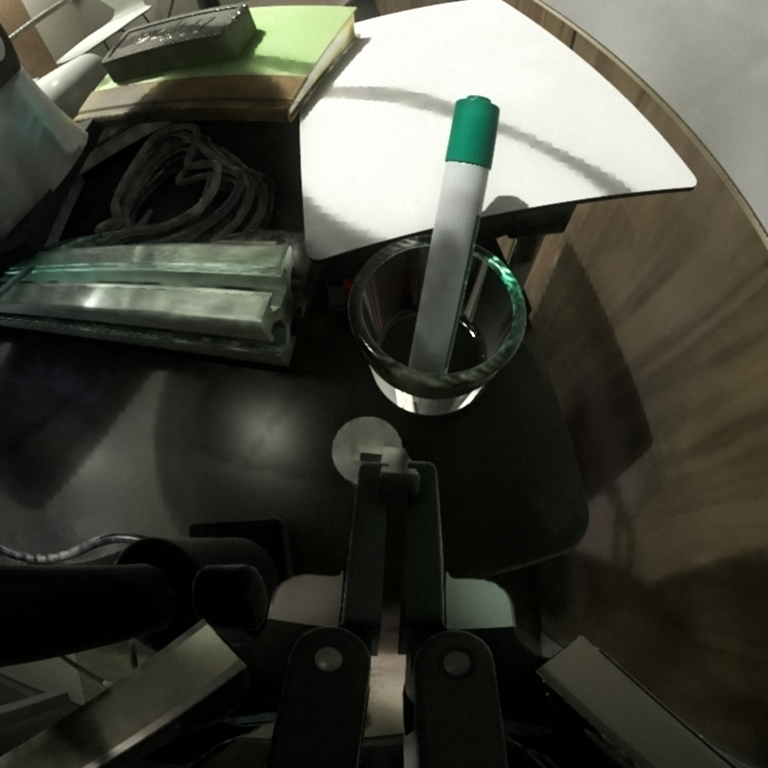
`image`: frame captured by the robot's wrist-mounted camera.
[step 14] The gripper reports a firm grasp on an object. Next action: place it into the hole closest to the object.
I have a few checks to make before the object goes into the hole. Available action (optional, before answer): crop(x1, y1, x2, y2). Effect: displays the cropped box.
crop(310, 370, 470, 530)
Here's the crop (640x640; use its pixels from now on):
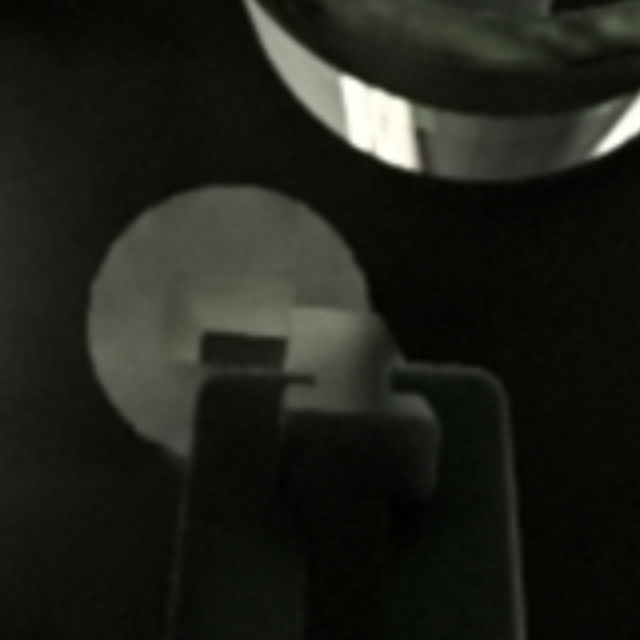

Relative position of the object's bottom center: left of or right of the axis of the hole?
right

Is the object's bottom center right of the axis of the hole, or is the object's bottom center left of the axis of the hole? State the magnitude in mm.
right, 9.3 mm

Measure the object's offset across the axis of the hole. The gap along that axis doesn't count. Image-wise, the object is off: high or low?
Low

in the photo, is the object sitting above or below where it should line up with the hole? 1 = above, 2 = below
2

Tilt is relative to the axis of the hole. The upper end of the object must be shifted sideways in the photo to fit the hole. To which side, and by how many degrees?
Left, 2°

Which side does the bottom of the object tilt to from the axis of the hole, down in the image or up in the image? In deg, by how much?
up, 16°
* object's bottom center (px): (334, 334)
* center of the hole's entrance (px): (227, 320)
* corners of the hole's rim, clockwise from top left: (168, 270), (296, 282), (286, 371), (157, 359)
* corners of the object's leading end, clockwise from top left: (291, 306), (380, 313), (376, 362), (287, 355)
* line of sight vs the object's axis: 6°
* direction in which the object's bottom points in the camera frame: [0.00, 0.08, 1.00]
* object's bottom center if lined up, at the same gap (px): (223, 312)
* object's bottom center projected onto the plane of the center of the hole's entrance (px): (334, 341)
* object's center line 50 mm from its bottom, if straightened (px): (312, 162)
